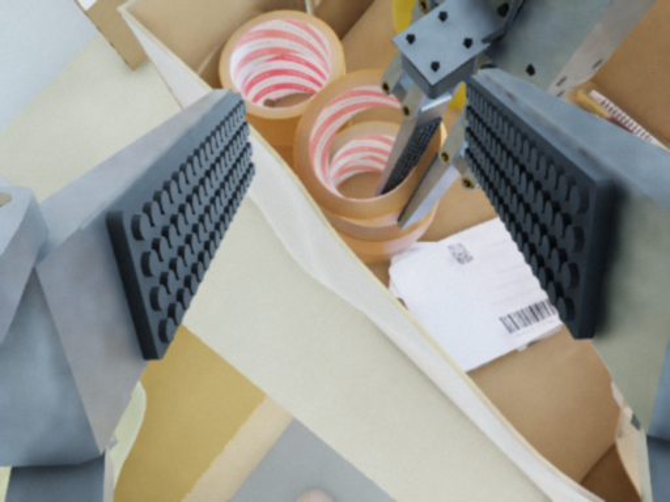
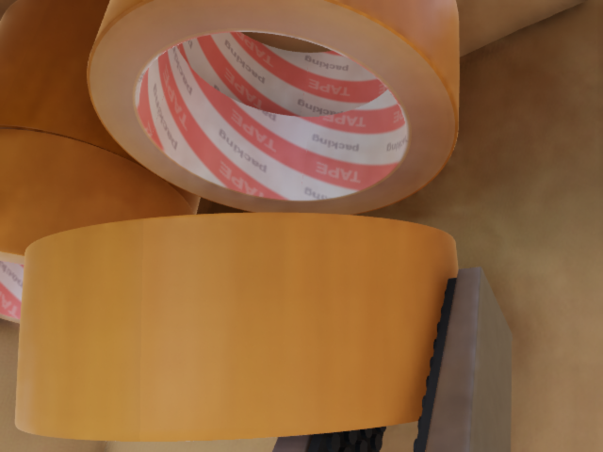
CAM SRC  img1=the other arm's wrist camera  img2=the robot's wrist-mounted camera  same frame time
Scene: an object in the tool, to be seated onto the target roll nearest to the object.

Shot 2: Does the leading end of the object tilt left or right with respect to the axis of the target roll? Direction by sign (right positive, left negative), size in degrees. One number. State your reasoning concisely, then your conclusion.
Leading end at (248, 256)
30 mm back along its center line: (250, 381)
If it were straight, that would be at (225, 377)
The difference has a component of 25.6 px right
At about 4.32 px/mm, that's 25.6 / 4.32 = 5.9 mm
Its back end leans asin(5.9 / 30) = 11° that way, so its leading end points left
Answer: -11
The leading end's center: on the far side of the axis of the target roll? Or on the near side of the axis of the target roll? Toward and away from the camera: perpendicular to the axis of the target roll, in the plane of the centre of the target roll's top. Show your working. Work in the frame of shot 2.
Shot 2: leading end at (248, 256), target roll at (271, 133)
Shot 1: leading end at (377, 157), target roll at (375, 179)
Let g be the gap along the axis, d the offset away from shot 2's camera, and s the offset to the right in shot 2
s ≈ -0.2 mm
In shot 2 it looks 30.9 mm out along the axis: 0.82 g + 0.58 d = 30.9
In shot 1 it looks 1.5 mm across the axis (right is positive): -0.99 d - 0.12 s = 1.5
Solving: g = 38.7 mm, d = -1.5 mm
Answer: near side
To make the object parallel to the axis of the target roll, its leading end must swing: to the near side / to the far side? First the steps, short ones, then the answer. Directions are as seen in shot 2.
If it were straight, the object would be seen about 67° from end-on
It's seen about 81° from end-on
Its back end leans 81 - 67 = 14° to the far side, so its leading end points to the near side
Answer: far side
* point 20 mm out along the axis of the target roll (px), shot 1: (375, 168)
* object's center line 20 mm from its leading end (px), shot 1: (370, 149)
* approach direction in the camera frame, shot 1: [0.07, 0.28, 0.96]
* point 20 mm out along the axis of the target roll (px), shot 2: (260, 194)
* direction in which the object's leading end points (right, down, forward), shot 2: [-0.04, -0.98, 0.20]
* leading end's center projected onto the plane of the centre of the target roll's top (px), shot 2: (271, 130)
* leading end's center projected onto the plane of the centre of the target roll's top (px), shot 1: (377, 179)
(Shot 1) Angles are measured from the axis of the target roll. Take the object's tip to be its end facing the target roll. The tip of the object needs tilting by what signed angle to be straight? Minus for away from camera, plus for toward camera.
+10°
